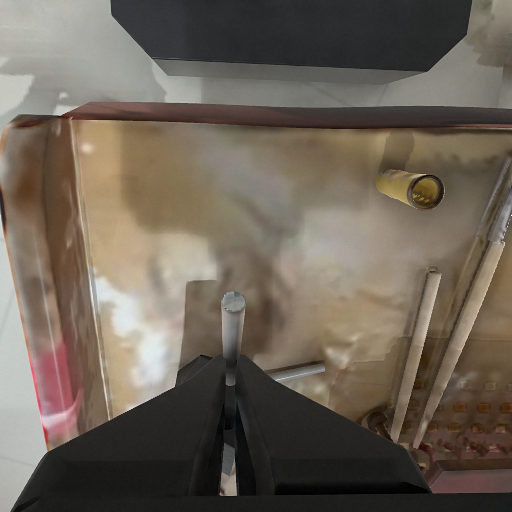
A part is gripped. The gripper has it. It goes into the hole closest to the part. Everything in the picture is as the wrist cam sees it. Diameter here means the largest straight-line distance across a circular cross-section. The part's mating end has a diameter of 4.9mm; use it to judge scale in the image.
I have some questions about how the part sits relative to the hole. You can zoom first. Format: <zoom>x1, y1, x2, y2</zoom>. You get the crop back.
<zoom>140, 310, 300, 470</zoom>
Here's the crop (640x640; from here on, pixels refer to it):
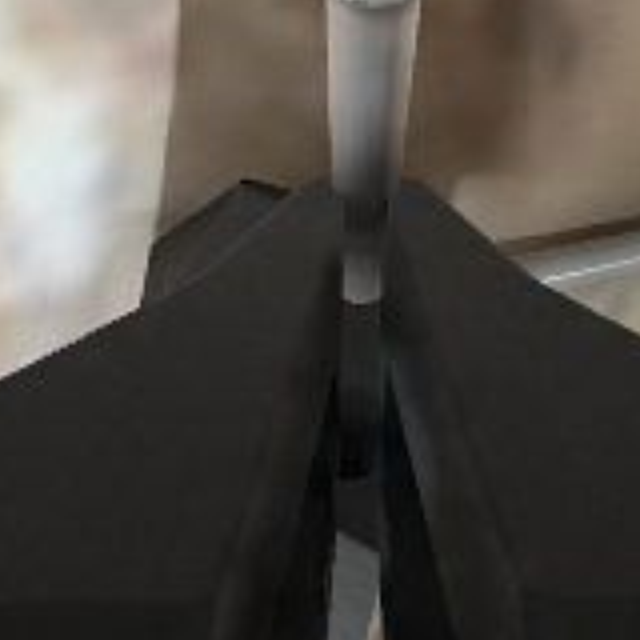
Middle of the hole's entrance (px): x=345, y=431
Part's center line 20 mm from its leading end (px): x=366, y=156
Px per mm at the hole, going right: 11.4
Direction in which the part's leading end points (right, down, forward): [-0.06, 0.66, 0.75]
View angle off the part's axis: 24°
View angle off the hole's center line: 24°
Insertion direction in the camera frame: [-0.13, 0.71, 0.70]
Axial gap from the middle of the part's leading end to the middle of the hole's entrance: 20.0 mm
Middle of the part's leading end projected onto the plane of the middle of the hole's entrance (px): x=342, y=387
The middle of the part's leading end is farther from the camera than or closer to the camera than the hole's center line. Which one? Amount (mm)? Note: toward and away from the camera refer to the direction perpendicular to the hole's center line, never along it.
3.9 mm farther
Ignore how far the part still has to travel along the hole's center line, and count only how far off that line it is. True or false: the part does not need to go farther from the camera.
True
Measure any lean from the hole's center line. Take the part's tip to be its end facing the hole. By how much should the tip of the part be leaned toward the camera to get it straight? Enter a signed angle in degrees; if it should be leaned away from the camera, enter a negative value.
4°
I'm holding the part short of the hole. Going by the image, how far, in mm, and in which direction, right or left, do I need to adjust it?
1.0 mm, right
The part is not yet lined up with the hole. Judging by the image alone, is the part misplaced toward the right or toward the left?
Toward the left
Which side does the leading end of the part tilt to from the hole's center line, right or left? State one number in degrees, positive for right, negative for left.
3
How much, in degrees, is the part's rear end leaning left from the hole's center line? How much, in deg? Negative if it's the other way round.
3
